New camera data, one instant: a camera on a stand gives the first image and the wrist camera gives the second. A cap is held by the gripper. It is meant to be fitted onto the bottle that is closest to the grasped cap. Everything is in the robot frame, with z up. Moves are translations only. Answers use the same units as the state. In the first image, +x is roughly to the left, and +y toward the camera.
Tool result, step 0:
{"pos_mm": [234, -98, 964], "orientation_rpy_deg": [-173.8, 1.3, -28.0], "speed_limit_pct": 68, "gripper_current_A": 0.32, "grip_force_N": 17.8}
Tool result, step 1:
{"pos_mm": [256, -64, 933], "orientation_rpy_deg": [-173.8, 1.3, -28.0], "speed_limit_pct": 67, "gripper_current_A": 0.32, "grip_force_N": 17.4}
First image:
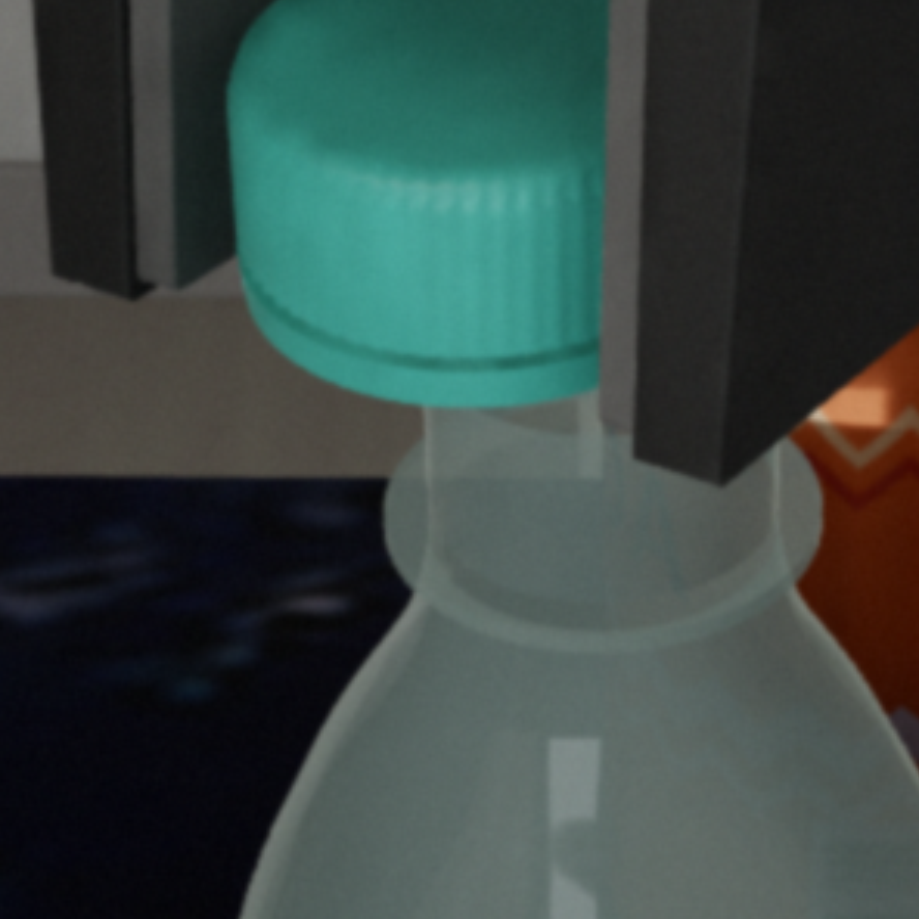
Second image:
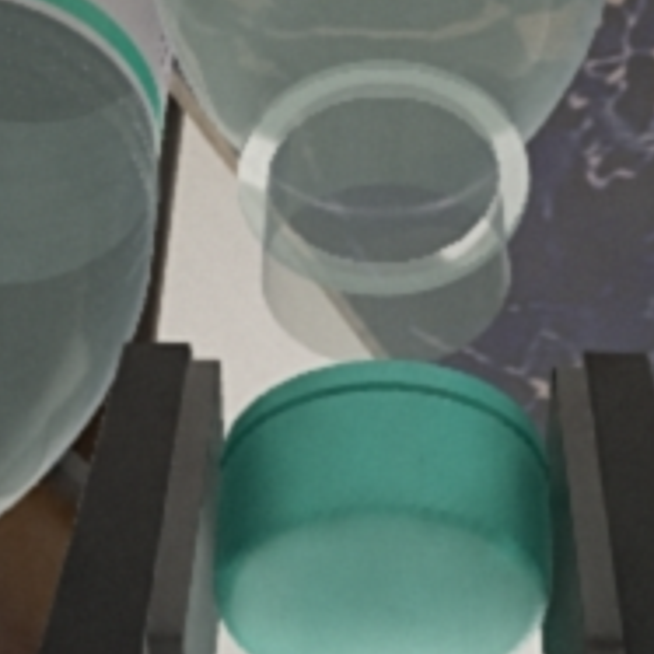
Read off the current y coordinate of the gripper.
-64 mm
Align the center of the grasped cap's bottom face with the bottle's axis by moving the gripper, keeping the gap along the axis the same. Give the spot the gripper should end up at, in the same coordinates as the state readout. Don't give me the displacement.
[250, -76, 933]
